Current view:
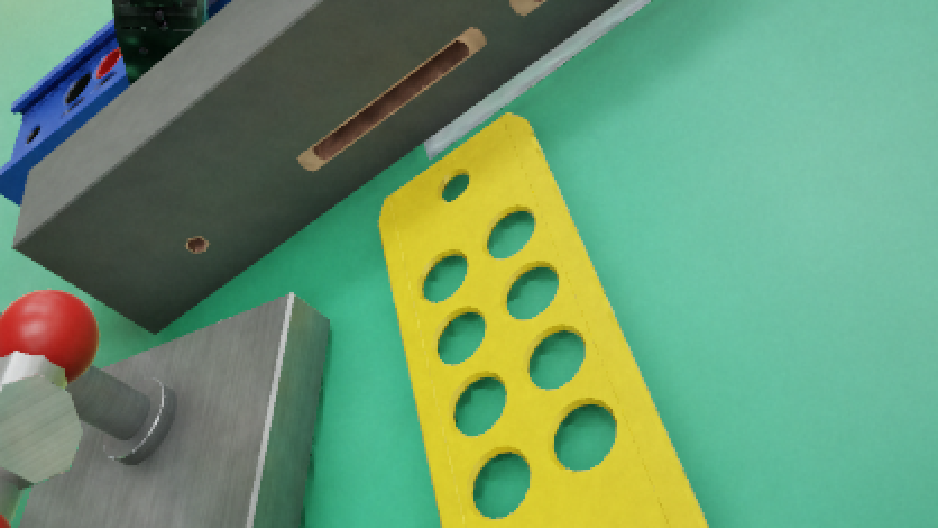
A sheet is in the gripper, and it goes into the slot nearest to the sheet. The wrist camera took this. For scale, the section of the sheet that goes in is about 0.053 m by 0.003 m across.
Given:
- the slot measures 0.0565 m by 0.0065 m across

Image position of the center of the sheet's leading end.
[446, 158]

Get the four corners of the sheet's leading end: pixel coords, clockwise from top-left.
[380, 199], [508, 108], [514, 114], [387, 205]

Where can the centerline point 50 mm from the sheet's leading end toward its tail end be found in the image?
[484, 277]

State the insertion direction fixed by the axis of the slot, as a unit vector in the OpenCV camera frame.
[-0.15, -0.64, 0.75]

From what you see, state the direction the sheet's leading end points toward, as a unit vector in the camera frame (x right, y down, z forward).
[-0.16, -0.63, 0.76]

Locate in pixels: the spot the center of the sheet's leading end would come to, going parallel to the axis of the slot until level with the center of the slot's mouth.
[436, 124]

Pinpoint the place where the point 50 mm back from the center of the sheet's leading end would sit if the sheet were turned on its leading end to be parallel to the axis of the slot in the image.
[482, 279]

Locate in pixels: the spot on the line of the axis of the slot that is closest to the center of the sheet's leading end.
[397, 135]

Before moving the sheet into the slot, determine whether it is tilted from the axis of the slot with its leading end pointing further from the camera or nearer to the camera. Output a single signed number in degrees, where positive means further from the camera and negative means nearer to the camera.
1

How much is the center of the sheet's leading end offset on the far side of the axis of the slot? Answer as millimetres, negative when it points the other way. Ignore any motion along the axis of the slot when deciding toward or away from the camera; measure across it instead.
12.6

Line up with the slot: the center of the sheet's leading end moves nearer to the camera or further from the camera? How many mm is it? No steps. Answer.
nearer, 12.6 mm

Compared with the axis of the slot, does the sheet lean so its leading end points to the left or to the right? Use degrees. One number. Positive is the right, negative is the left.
-1
